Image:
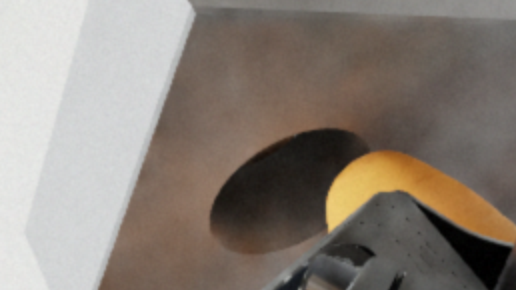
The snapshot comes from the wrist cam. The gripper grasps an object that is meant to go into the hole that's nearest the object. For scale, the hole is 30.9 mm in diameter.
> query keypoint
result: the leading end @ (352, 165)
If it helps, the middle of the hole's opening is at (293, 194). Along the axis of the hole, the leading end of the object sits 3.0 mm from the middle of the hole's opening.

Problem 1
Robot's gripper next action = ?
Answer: Swing the object's rear end 4° left and 18° to the near side, pivoting on its leading end. Move the object 1.12 cm left and 0.23 cm to the far side. Then push it straight in.
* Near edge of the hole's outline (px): (262, 149)
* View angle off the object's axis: 75°
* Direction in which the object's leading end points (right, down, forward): [-0.60, -0.79, 0.16]
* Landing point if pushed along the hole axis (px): (344, 153)
